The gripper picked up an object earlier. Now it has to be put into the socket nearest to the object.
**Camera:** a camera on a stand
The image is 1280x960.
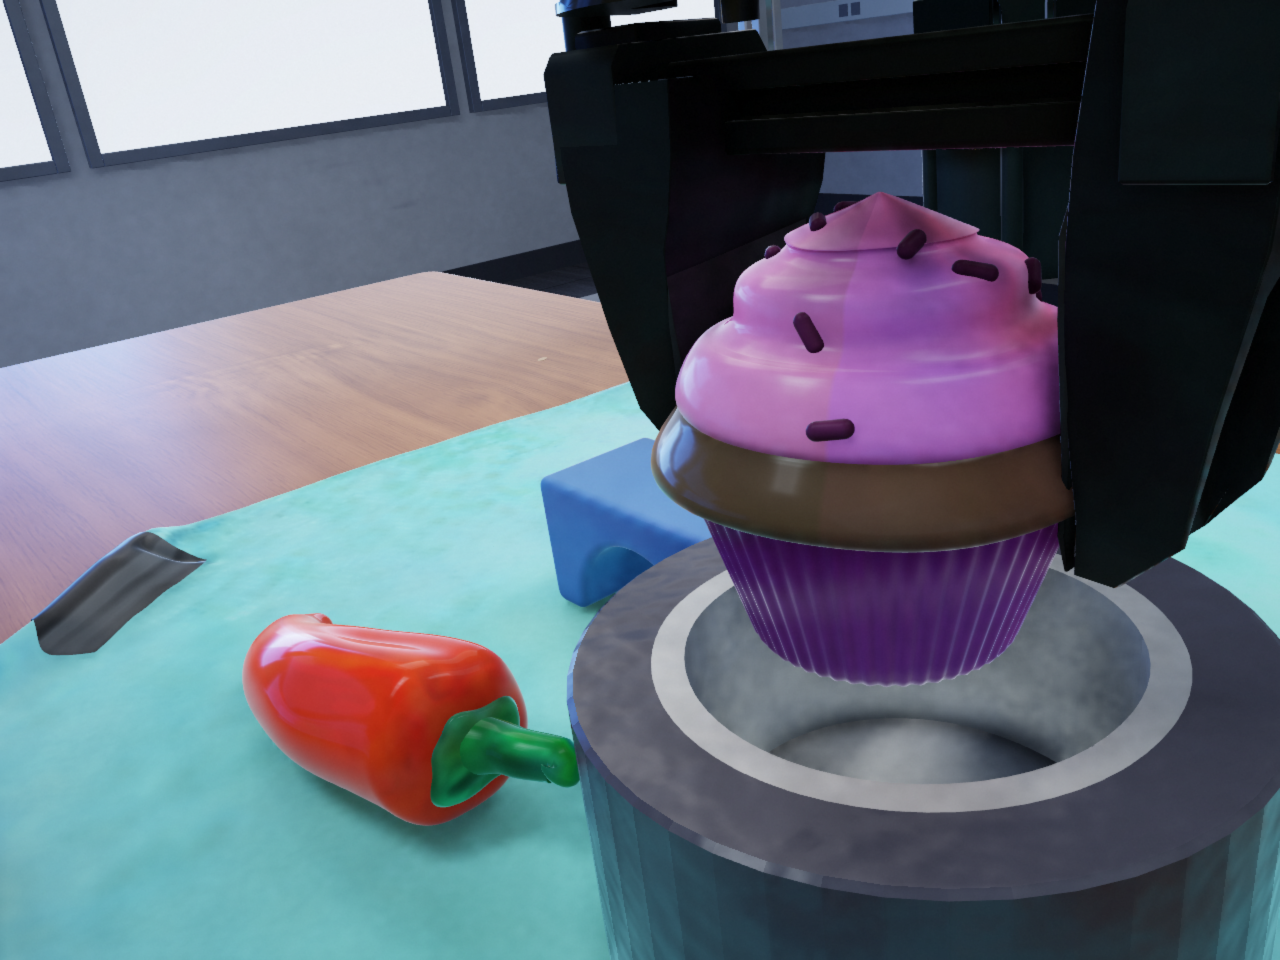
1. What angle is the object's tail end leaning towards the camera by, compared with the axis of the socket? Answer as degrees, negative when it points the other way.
-1
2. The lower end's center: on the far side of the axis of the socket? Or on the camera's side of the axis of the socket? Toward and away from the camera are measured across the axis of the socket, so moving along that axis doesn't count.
Camera's side
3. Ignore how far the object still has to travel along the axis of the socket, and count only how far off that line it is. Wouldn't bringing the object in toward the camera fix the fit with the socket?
No
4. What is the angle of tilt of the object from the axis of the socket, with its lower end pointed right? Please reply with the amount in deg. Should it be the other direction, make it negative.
-1
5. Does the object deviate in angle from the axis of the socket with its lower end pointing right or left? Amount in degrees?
Left, 1°
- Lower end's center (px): (881, 622)
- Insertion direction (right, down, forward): [0.12, 0.92, 0.37]
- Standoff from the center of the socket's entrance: 2.9 mm
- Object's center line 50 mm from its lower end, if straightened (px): (867, 200)
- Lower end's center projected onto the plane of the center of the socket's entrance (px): (882, 643)
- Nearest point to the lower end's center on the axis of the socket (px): (904, 619)
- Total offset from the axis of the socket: 2.8 mm
